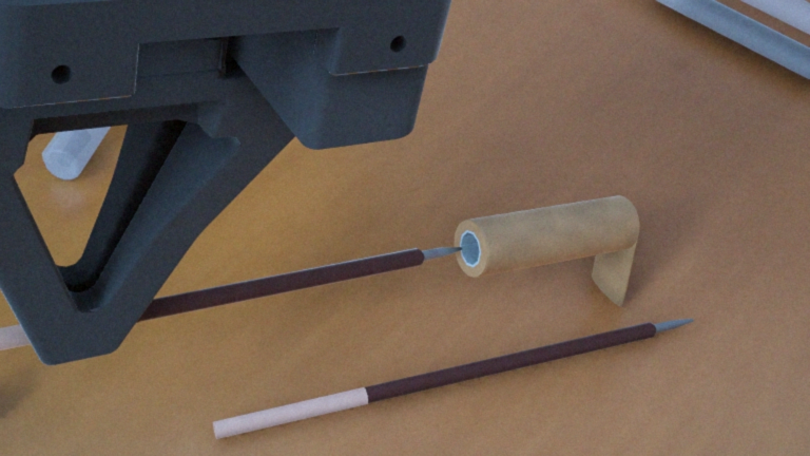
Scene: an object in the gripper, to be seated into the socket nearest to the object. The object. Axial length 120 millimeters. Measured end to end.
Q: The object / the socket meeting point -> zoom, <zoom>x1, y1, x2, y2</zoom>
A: <zoom>370, 180, 500, 310</zoom>
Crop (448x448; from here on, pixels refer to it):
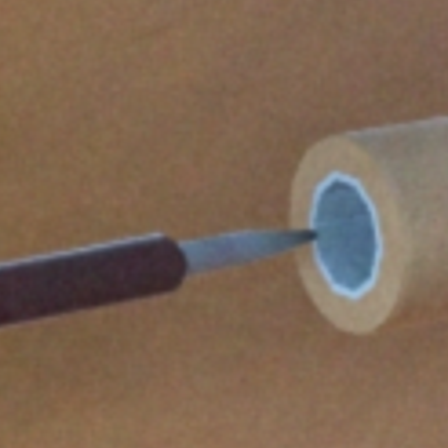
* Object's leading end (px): (318, 233)
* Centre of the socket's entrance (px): (345, 235)
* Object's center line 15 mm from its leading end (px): (125, 271)
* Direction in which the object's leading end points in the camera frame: [0.84, -0.15, 0.52]

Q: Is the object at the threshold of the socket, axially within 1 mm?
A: Yes
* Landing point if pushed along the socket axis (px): (326, 232)
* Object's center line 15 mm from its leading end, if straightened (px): (123, 267)

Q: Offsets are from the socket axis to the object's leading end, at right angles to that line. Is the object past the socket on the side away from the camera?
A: Yes

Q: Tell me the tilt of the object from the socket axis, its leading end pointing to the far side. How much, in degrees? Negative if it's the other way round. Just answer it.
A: 0
